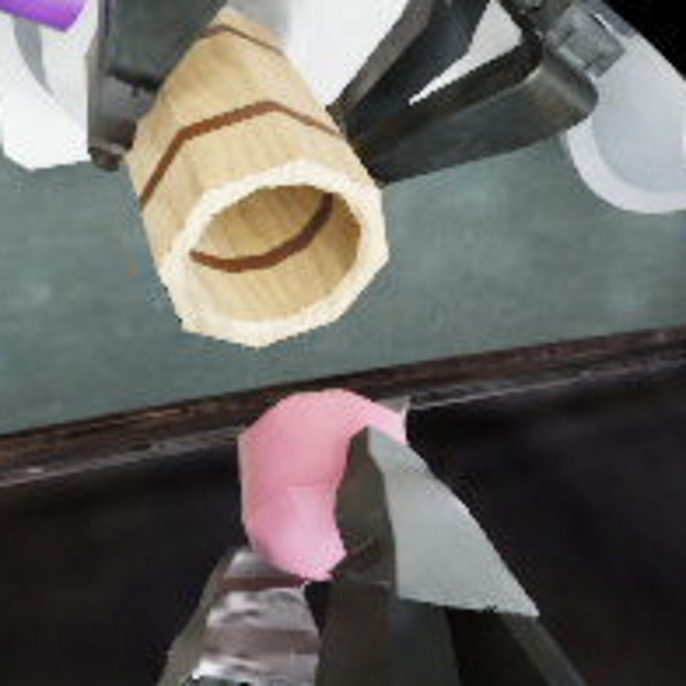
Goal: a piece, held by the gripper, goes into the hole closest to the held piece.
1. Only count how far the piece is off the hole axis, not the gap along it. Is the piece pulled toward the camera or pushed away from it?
pushed
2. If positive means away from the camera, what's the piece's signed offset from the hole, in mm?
+11 mm
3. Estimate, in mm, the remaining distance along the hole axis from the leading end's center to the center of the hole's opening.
29 mm
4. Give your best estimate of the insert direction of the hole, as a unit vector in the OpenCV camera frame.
[-0.28, -0.80, 0.53]
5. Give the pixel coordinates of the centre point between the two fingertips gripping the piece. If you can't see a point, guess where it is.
(333, 497)
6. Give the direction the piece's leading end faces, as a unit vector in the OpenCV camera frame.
[-0.07, -0.83, 0.55]
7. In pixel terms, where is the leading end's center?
(319, 424)
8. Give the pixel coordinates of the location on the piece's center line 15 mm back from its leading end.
(328, 498)
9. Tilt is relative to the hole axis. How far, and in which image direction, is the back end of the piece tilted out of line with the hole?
12° to the left
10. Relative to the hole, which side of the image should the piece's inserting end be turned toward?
Left
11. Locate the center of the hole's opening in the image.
(278, 262)
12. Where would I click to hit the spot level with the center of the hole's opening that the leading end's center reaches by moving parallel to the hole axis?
(273, 309)
